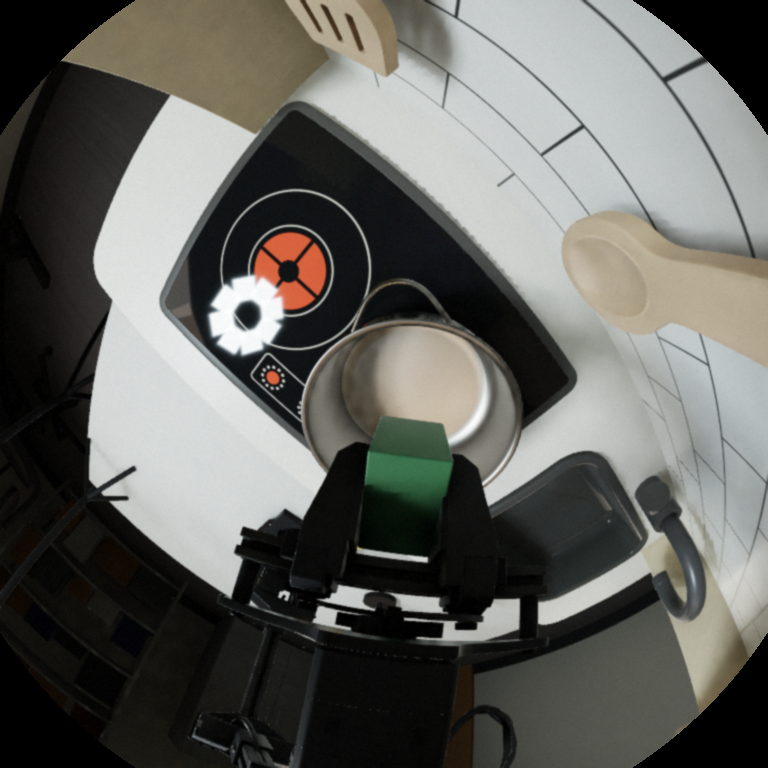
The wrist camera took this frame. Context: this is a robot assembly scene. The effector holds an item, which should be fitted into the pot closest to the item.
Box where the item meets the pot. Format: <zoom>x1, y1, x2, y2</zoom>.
<zoom>210, 250, 610, 650</zoom>
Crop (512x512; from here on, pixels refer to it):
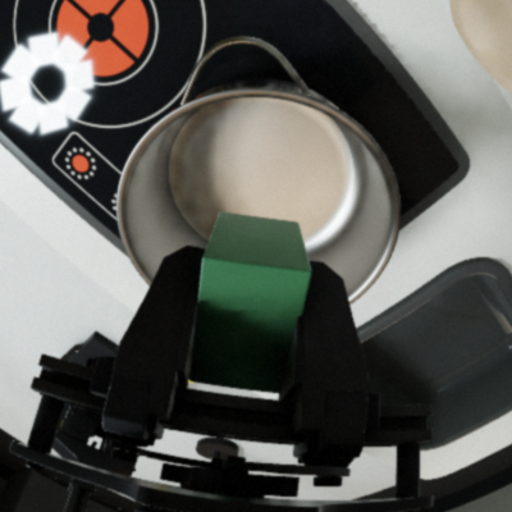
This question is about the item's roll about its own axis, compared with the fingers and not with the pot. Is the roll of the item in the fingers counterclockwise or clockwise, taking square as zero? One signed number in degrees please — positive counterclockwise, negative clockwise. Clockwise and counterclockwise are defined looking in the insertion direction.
0
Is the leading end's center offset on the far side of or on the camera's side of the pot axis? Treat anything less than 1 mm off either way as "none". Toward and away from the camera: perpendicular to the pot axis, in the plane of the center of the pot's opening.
Camera's side
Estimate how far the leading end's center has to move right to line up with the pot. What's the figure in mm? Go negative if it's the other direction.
0.7
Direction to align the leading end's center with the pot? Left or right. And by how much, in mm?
Right, 0.7 mm
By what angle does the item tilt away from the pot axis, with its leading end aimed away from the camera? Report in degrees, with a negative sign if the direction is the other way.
14
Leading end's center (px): [251, 270]
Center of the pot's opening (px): [256, 233]
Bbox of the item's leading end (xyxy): [207, 210, 299, 323]
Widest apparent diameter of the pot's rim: 273 px
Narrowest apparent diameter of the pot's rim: 232 px
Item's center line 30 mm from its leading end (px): [247, 317]
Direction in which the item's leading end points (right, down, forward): [0.10, -0.18, 0.98]
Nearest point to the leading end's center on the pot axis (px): [251, 289]
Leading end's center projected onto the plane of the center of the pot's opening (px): [256, 215]
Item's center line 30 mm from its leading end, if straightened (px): [244, 338]
